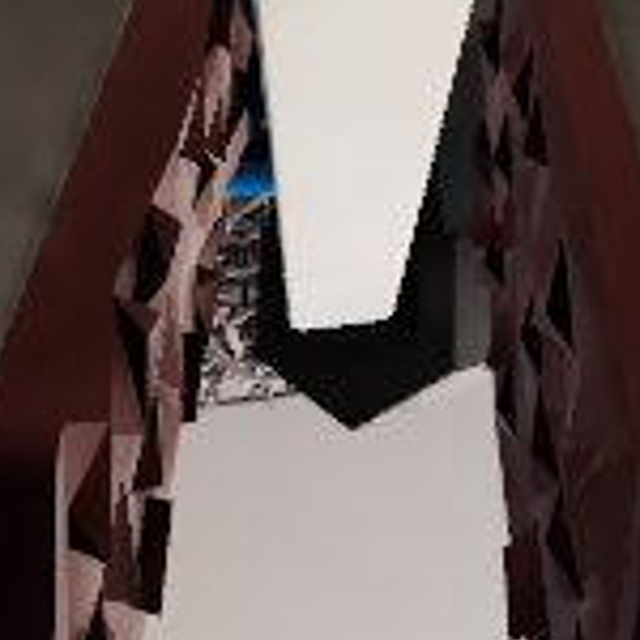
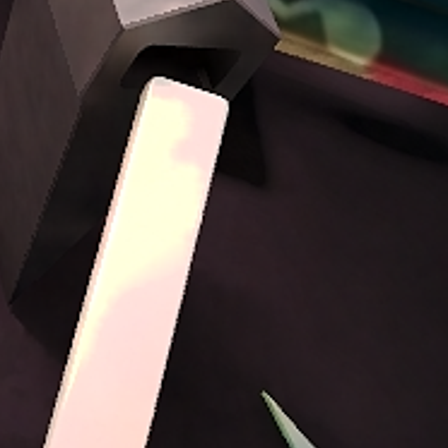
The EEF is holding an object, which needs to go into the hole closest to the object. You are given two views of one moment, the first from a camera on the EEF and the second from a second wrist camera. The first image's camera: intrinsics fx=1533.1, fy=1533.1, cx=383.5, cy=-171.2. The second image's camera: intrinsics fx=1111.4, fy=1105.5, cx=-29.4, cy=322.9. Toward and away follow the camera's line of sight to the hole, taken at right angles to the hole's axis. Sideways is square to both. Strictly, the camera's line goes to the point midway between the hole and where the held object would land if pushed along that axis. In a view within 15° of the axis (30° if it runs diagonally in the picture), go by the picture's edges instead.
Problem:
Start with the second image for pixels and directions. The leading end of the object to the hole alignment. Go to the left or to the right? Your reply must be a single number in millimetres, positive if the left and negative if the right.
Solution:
-0.2
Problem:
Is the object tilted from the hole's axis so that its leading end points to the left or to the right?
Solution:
right
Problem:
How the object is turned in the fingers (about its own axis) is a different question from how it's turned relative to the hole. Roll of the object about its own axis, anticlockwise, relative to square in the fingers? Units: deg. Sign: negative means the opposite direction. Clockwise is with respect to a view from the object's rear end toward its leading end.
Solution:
10
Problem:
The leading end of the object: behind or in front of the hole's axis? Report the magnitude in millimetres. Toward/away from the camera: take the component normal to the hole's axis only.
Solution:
in front, 0.4 mm
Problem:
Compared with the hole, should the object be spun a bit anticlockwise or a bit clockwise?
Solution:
clockwise
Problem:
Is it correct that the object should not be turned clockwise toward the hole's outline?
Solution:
No
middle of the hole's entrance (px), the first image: (352, 299)
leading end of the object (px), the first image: (340, 304)
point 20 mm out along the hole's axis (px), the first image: (273, 314)
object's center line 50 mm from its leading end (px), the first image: (346, 204)
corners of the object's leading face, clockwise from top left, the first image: (286, 289), (388, 276), (394, 319), (290, 332)
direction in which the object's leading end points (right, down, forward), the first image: [-0.04, 0.45, 0.89]
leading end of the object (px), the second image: (187, 92)
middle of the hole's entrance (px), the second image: (180, 69)
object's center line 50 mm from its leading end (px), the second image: (99, 427)
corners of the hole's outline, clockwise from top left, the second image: (144, 43), (246, 49), (212, 92), (114, 88)
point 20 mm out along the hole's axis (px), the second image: (223, 186)
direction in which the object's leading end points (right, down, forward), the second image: [0.28, -0.91, 0.31]
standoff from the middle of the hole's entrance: 4.3 mm
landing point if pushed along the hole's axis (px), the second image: (178, 68)
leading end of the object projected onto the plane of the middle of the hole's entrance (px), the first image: (355, 301)
